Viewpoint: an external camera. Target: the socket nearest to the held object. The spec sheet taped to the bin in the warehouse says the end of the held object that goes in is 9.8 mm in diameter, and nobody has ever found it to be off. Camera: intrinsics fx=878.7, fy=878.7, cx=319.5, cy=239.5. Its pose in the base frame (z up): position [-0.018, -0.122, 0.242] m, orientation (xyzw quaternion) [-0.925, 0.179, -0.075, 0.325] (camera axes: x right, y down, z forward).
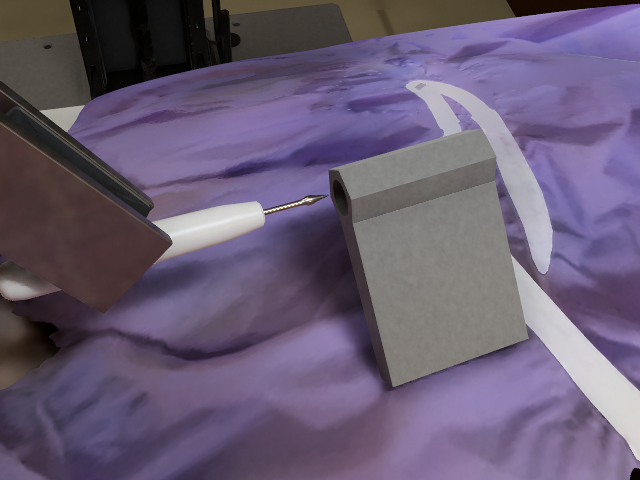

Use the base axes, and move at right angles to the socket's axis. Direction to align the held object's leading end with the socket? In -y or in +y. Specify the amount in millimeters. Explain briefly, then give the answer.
Move down in the image ≈ 1.7 mm, along [0.00, -0.78, -0.63]
Move away from the camera ≈ 0.0 mm, along [0.00, 0.63, -0.78]
y: 1.7 × -0.78 + 0.0 × 0.63 = -1.3 mm
Final answer: 1.3 mm -y

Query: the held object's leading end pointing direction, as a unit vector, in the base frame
[1.00, 0.00, -0.03]

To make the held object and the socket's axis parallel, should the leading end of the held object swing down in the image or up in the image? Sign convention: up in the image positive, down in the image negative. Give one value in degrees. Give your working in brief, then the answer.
Leading end at (328, 195)
50 mm back along its center line: (149, 243)
If it were straight, that would be at (150, 247)
The difference has a component of 3.6 px up in the image
At about 3.88 px/mm, that's 3.6 / 3.88 = 0.9 mm
Its rear end leans asin(0.9 / 50) = 1° that way, so its leading end points down in the image
Final answer: 1

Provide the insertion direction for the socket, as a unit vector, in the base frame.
[1.00, 0.00, 0.00]
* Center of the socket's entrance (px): (340, 198)
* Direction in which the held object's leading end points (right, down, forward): [0.92, -0.26, 0.28]
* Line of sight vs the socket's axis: 73 deg
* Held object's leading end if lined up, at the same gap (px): (330, 201)
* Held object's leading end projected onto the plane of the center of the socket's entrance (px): (338, 192)
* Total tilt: 2 deg
